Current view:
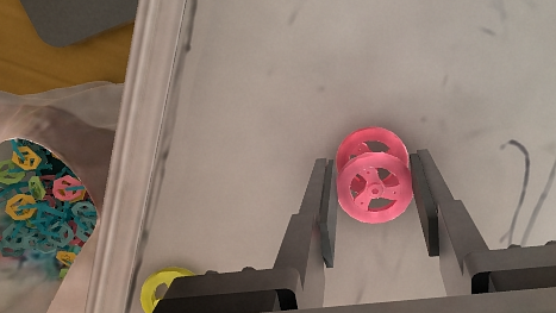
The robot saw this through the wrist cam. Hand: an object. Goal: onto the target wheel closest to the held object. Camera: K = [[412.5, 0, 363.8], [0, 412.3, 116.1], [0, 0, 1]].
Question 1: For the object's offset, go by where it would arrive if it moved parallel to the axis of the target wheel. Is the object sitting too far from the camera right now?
Yes

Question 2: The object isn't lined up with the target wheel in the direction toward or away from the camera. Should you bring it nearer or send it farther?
Nearer

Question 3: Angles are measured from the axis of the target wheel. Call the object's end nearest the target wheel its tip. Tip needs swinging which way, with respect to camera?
Away from the camera.

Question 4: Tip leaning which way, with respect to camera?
Toward the camera.
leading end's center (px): [374, 185]
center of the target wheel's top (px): [372, 164]
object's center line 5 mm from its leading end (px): [375, 191]
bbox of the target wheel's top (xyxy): [336, 129, 408, 197]
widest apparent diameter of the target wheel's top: 71 px
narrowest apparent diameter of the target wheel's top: 67 px
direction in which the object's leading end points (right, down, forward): [-0.02, -0.34, 0.94]
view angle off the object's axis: 29 deg
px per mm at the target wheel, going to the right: 2.4
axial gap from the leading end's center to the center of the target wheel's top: 11 mm
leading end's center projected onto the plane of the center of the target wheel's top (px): [373, 175]
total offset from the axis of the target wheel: 5 mm
